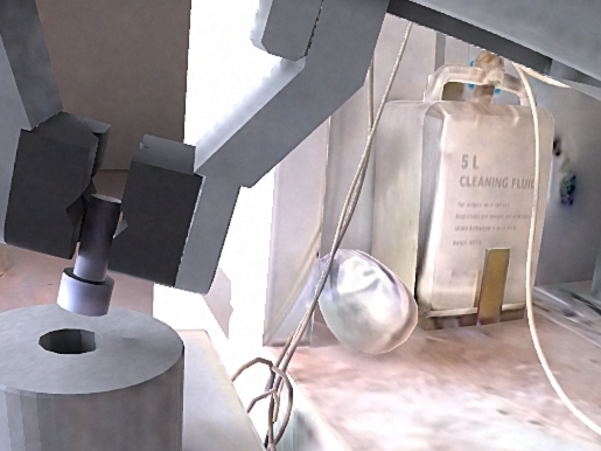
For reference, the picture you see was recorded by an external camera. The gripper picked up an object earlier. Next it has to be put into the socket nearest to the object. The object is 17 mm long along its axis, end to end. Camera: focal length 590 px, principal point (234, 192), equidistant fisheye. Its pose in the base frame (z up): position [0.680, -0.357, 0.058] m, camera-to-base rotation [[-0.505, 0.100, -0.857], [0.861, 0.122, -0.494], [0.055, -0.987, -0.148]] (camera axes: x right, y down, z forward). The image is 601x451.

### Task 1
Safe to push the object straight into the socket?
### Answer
No. Tilt the object's tail end 13 degrees left, pivoting on its leading end. Move the object 2 mm left and 3 mm toward the camera. Then slide it straight in.
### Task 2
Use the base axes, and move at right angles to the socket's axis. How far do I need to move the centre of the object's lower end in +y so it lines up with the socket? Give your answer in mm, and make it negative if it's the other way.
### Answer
1
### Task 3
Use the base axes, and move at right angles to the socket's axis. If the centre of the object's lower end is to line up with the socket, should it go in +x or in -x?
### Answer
+x
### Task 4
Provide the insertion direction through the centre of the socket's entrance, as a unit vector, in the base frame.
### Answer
[0.00, 0.00, -1.00]
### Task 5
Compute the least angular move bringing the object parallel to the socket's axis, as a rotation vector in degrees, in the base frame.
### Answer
[8, 10, 0]
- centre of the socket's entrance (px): (70, 340)
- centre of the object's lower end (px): (82, 306)
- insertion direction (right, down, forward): [-0.06, 0.99, 0.15]
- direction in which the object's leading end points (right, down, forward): [-0.26, 0.96, 0.07]
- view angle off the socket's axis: 67 degrees
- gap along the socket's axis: 5 mm
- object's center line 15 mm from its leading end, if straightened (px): (82, 208)
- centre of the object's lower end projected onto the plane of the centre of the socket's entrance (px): (82, 334)
